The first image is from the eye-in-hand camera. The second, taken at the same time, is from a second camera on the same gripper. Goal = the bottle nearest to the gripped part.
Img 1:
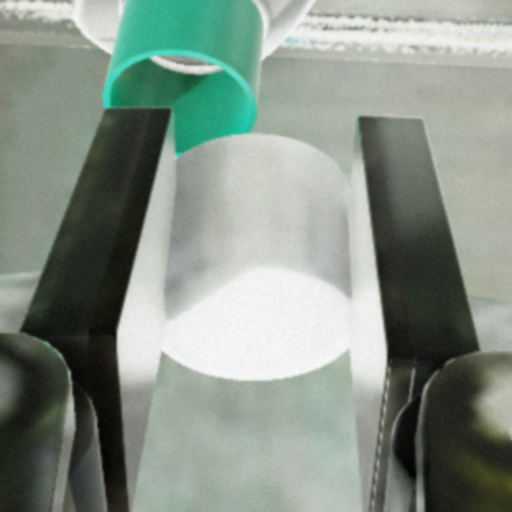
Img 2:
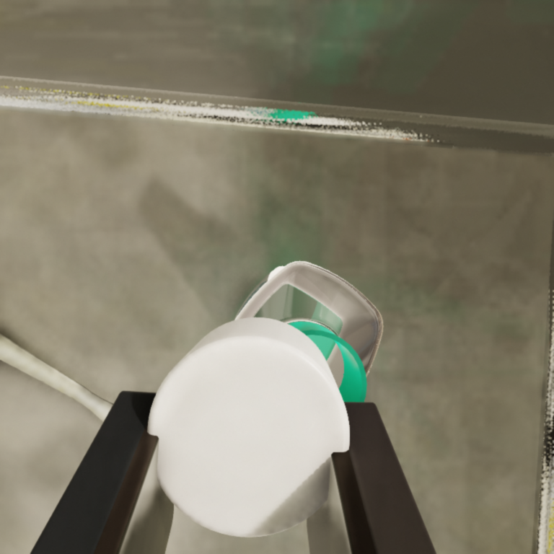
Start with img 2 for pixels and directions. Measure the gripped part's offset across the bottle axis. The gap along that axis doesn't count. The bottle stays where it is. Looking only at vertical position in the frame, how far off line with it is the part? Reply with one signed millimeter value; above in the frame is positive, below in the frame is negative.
+2.0 mm

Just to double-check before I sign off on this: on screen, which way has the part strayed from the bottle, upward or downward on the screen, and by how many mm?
Upward, 2.0 mm

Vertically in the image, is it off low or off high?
High

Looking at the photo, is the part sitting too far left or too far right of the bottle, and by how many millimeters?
Too far left, 10.3 mm

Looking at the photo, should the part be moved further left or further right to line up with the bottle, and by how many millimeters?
Further right, 10.3 mm

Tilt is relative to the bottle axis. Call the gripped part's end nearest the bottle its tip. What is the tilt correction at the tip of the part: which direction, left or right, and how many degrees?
Left, 4°

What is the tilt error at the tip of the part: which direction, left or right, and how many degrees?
Right, 4°

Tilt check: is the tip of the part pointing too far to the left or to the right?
right
